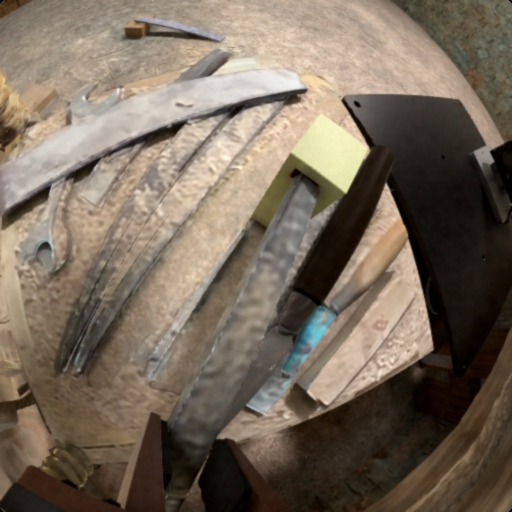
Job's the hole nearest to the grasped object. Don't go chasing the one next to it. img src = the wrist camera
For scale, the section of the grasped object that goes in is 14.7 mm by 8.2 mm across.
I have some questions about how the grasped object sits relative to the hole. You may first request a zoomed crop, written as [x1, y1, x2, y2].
[230, 150, 370, 290]
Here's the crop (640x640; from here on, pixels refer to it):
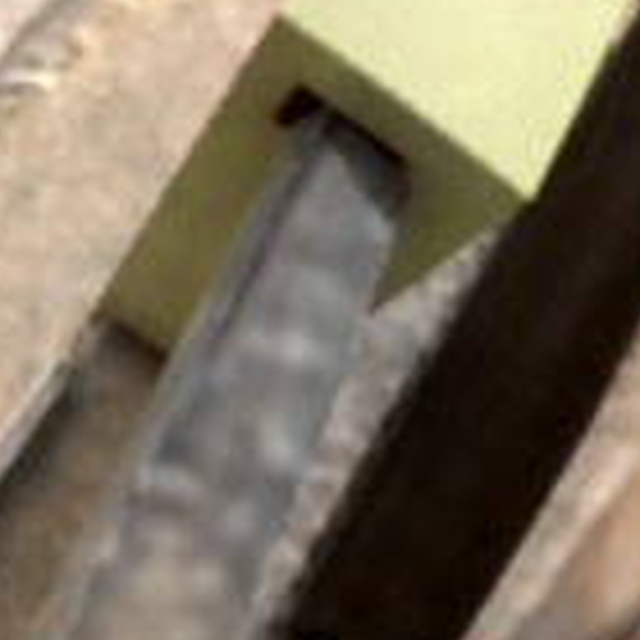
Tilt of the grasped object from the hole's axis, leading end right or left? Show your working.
Leading end at [352, 151]
30 mm back along its center line: [258, 369]
If it were straight, that would be at [222, 355]
The difference has a component of 37.2 px right
At about 9.94 px/mm, that's 37.2 / 9.94 = 3.7 mm
Its back end leans asin(3.7 / 30) = 7° that way, so its leading end points left
Answer: Left
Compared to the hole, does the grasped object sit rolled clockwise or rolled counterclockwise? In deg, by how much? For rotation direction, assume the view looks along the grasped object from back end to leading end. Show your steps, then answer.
Across its leading end, its midline runs from [309, 115] to [394, 187]
Matched to the hole, that would run from [301, 121] to [402, 181]
So it's rolled about 15° clockwise
Answer: 15° clockwise
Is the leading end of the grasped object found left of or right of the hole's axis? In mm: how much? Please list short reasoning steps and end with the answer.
Leading end at [352, 151], hole at [342, 142]
Gap along the axis ≈ 0.6 mm
Pushed straight in, it lands at [355, 148]
Its miss has a component of 14.0 px right
Scale that way ≈ 8.89 px/mm
Offset = 14.0 / 8.89 = 1.6 mm
Answer: 1.6 mm right
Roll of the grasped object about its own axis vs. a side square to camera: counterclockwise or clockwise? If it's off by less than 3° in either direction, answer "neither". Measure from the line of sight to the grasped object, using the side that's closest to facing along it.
Clockwise
